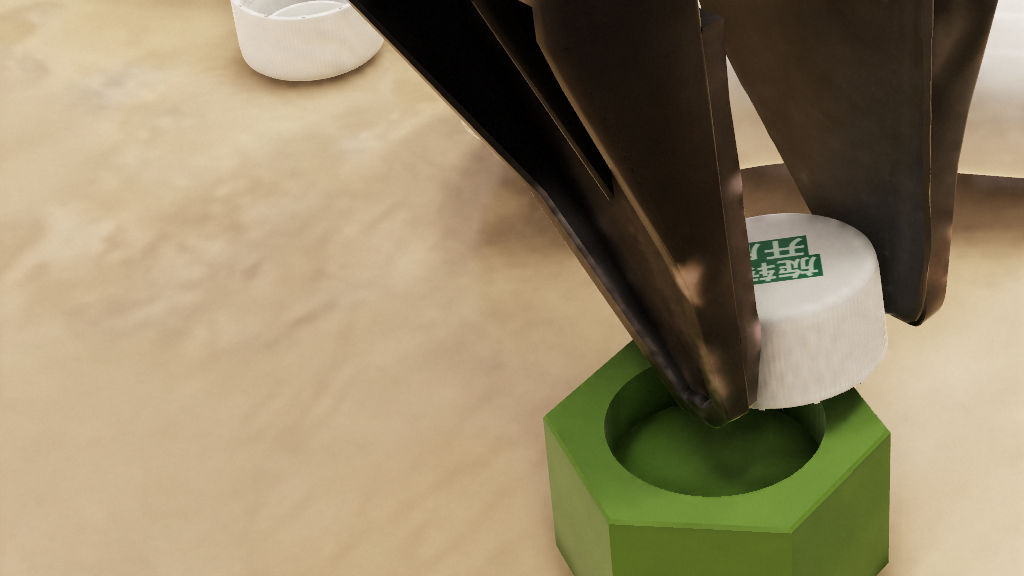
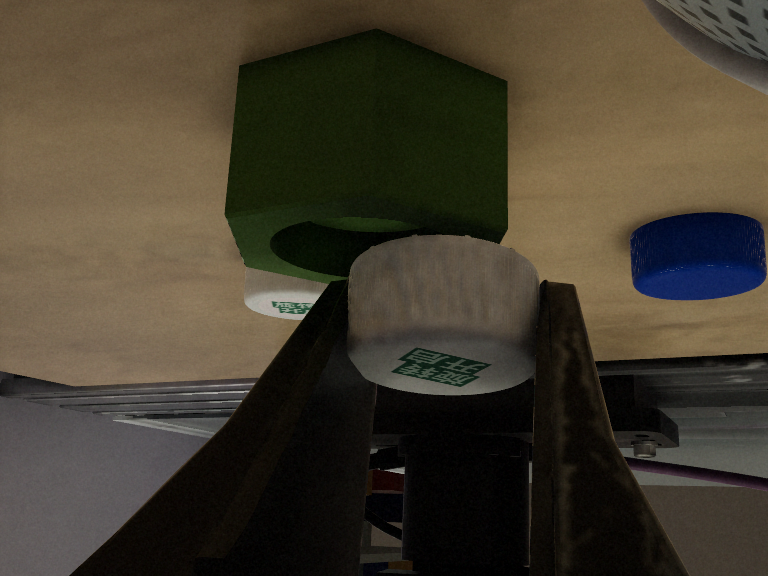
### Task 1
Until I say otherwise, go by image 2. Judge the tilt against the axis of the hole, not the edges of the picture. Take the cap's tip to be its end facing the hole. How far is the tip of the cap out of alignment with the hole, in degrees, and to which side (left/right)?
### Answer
2 degrees, right
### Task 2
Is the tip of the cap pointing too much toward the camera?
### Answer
No
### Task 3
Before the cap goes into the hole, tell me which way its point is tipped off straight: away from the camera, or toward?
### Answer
Away
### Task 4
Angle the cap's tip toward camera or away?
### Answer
toward
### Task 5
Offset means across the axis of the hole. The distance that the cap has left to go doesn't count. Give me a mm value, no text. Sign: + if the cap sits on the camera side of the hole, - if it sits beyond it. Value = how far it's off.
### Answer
3.3
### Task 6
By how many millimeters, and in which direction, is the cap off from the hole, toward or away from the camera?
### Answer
3.3 mm toward the camera
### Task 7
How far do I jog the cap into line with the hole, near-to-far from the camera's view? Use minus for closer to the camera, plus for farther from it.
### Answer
+3.3 mm
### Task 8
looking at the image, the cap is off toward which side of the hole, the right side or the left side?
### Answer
the right side
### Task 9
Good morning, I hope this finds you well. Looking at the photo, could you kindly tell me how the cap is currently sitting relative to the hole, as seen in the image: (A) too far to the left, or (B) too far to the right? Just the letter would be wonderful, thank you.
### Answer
B
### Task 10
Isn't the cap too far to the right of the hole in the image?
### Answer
Yes
